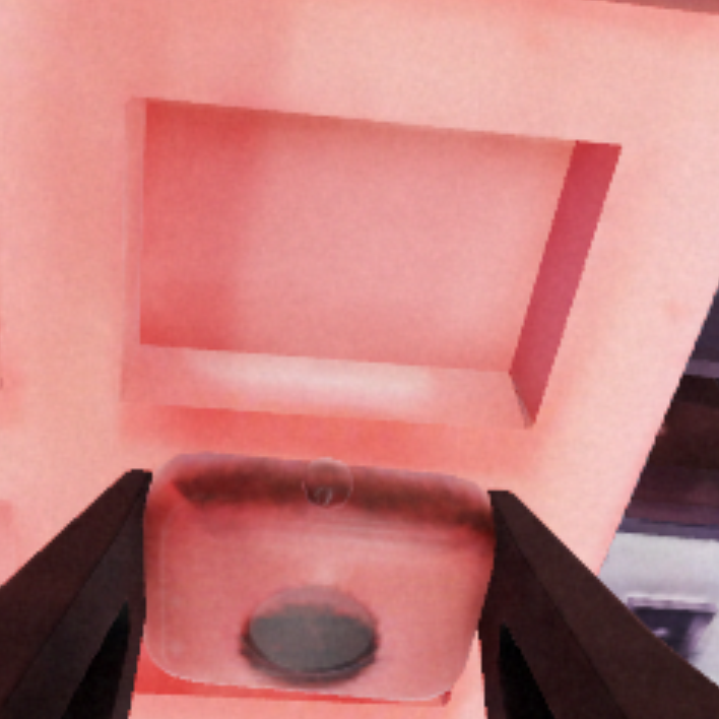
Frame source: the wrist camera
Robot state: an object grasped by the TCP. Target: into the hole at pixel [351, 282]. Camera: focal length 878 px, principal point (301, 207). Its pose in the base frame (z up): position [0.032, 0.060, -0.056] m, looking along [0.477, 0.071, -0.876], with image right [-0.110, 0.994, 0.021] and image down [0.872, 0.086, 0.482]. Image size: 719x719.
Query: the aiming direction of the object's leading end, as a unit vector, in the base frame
[-0.02, 0.06, -1.00]
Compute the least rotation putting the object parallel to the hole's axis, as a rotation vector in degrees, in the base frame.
[-3, -1, 0]
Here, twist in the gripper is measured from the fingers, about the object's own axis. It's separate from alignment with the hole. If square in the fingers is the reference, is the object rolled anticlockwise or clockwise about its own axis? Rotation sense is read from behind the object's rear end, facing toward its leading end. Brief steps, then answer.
Across its leading end, its midline runs from (151, 539) to (475, 569)
Square in the fingers, that would run from (151, 545) to (477, 563)
So it's rolled about 3° clockwise
Answer: clockwise
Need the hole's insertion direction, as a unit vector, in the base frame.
[0.00, 0.00, -1.00]
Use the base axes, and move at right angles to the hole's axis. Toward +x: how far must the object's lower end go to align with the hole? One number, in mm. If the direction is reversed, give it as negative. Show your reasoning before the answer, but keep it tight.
Move to the right ≈ 7.7 mm, along [-0.19, 0.98, 0.00]
Move further from the camera ≈ -25.5 mm, along [0.98, 0.19, 0.00]
x: 7.7 × -0.19 + -25.5 × 0.98 = -26.5 mm
Answer: -26.5
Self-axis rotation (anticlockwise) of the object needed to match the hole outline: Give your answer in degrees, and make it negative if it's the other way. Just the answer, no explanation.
-1
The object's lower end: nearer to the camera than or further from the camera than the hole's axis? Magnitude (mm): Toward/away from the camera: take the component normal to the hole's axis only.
25.5 mm further
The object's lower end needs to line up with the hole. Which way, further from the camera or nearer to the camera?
nearer
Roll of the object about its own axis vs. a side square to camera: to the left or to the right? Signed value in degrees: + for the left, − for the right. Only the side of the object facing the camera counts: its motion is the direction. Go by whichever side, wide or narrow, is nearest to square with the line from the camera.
-4
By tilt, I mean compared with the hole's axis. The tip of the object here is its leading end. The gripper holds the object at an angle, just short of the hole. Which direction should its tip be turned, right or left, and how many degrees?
Left, 3 degrees
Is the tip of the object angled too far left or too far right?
Too far right
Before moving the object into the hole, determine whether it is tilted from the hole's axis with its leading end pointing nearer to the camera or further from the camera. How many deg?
0 deg
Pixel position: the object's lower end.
(313, 554)
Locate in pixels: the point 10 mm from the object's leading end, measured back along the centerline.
(311, 625)
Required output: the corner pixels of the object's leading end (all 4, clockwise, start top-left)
(151, 439), (503, 471), (452, 652), (151, 625)
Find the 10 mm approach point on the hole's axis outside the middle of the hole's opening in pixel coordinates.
(357, 326)
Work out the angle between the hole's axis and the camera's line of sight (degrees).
34
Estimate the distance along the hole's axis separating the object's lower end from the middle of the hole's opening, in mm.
22.6
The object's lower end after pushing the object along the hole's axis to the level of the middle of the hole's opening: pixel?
(308, 428)
